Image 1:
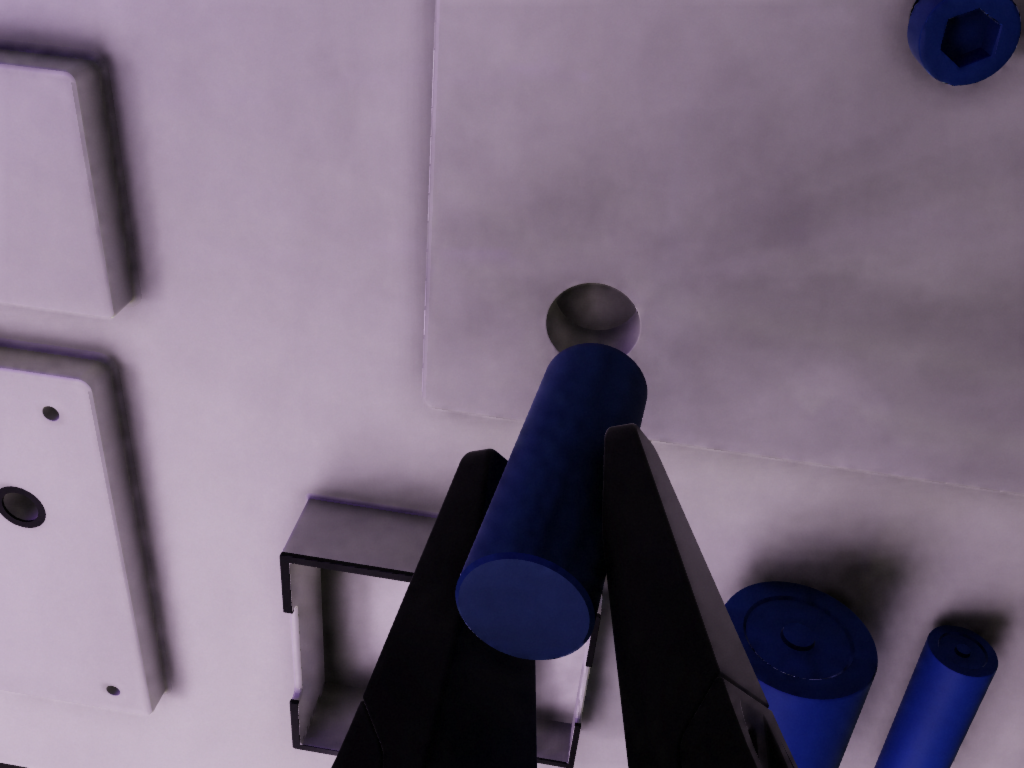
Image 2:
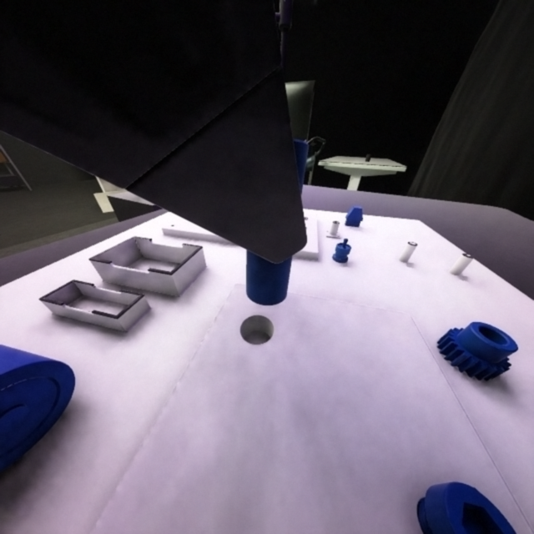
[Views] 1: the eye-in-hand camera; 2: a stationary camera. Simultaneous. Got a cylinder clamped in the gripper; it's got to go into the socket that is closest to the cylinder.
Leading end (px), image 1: [595, 387]
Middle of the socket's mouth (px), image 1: [592, 325]
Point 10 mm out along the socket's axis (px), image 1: [588, 353]
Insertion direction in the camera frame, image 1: [0.14, -0.53, 0.84]
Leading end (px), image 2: [266, 292]
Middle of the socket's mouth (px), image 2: [257, 328]
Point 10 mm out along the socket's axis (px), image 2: [257, 315]
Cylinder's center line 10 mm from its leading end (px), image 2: [268, 271]
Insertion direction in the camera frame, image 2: [-0.03, 0.82, 0.58]
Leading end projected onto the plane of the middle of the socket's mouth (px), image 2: [264, 333]
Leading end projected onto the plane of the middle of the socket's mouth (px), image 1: [605, 305]
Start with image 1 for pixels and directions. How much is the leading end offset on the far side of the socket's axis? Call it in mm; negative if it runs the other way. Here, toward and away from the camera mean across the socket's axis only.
-4
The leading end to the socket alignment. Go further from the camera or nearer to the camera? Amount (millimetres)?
4 mm further
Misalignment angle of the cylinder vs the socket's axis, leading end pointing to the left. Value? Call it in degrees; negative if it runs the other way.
-6
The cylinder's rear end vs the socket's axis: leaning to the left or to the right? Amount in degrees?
6° left
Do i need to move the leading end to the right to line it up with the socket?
No
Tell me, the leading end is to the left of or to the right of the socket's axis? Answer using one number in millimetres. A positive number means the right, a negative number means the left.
+2
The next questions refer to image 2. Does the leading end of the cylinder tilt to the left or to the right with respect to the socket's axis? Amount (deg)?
2° left
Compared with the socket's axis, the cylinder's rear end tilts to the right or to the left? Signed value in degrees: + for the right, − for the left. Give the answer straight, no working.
+2
